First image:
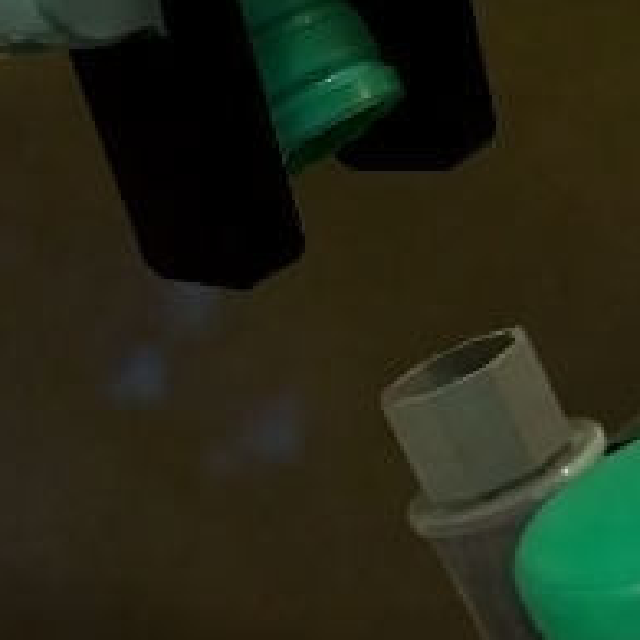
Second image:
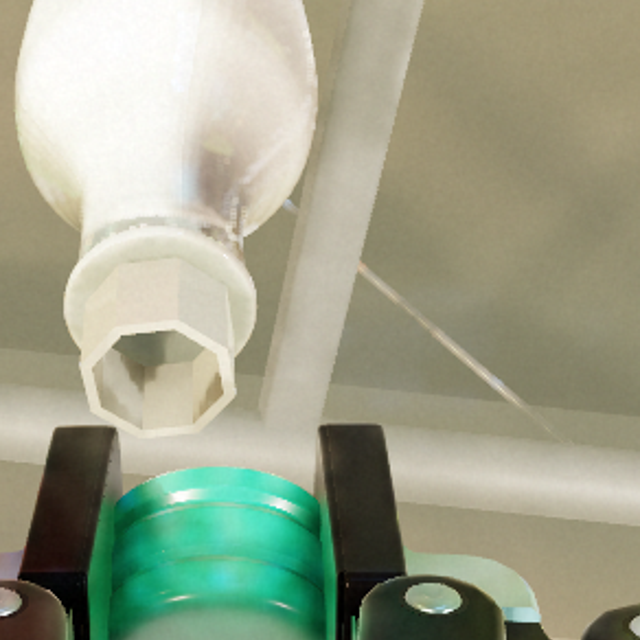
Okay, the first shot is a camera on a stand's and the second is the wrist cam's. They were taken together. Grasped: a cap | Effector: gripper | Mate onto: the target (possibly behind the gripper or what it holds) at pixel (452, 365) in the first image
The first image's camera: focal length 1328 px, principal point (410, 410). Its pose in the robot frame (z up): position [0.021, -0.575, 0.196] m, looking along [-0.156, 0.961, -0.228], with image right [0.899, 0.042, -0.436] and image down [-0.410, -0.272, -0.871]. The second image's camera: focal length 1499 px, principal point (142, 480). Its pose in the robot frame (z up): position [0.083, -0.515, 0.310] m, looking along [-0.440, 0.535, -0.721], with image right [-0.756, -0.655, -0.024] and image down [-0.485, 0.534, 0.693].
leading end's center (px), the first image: (308, 154)
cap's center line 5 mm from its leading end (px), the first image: (284, 114)
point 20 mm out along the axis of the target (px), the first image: (379, 215)
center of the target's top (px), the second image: (157, 381)
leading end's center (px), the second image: (217, 532)
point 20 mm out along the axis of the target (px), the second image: (154, 489)
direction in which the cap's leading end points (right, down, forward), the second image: [0.03, -0.80, 0.60]
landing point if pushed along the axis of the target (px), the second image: (214, 361)
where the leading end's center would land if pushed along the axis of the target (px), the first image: (426, 392)
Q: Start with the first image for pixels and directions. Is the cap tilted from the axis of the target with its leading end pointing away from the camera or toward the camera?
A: toward
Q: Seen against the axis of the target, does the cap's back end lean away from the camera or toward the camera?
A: away
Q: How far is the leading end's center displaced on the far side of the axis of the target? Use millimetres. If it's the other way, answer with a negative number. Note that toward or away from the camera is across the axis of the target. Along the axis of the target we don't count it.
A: -6.8
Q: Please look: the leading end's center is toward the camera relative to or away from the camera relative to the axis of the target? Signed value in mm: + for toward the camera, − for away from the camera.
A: +6.8
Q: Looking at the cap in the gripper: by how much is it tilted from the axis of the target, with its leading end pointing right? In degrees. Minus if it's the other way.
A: +5.2
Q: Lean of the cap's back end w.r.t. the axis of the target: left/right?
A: left
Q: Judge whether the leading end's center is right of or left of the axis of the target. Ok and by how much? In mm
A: left, 4.2 mm
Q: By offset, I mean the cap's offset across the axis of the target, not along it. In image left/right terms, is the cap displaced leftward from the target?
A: Yes
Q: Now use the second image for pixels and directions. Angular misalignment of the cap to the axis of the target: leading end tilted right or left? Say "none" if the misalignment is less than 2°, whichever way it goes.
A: none
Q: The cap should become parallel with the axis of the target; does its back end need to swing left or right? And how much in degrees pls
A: right, 0.2°
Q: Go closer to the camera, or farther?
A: Farther.
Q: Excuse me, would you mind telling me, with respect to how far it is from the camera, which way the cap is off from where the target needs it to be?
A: Too near the camera
